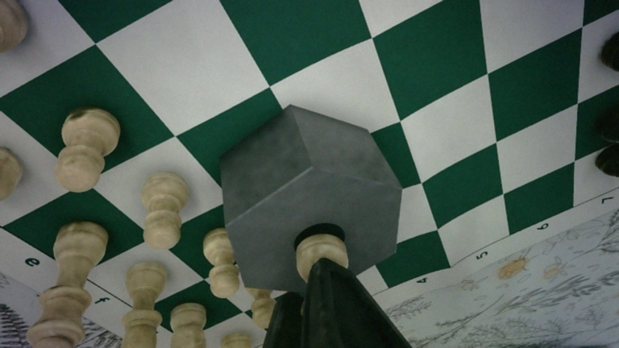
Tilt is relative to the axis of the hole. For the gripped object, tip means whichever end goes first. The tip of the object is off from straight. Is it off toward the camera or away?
away
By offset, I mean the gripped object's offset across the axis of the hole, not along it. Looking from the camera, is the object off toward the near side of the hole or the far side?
Far side
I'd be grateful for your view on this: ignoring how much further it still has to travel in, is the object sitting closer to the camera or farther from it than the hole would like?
farther
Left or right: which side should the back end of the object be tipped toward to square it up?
Right
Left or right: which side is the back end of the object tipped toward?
Left
